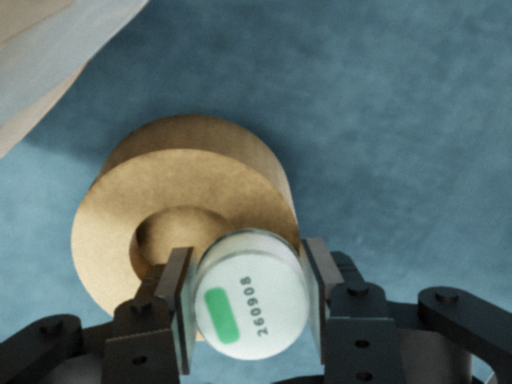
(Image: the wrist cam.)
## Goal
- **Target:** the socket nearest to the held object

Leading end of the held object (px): [249, 279]
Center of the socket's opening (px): [187, 255]
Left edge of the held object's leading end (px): [195, 277]
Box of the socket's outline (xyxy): [129, 205, 244, 301]
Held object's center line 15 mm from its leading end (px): [250, 300]
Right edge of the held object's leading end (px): [303, 282]
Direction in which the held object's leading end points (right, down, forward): [-0.02, -0.21, 0.98]
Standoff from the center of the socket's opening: 7 mm
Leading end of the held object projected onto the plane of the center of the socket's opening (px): [249, 267]
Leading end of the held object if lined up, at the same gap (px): [185, 268]
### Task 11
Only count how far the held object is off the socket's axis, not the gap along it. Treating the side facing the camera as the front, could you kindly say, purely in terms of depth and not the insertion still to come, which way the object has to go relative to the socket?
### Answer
Toward the front
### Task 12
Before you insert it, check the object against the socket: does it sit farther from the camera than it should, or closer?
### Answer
Farther
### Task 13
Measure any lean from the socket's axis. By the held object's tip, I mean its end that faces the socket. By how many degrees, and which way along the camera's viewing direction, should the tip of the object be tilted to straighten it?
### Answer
15° toward the camera
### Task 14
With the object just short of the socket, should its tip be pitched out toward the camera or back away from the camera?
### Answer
Out toward the camera
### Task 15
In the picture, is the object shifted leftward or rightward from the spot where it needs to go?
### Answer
It's shifted rightward.
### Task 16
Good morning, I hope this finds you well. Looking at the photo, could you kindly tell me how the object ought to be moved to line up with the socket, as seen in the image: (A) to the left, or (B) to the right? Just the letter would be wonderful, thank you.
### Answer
A
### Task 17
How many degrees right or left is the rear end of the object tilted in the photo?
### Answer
2° left.
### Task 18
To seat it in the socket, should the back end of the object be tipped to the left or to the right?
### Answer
right
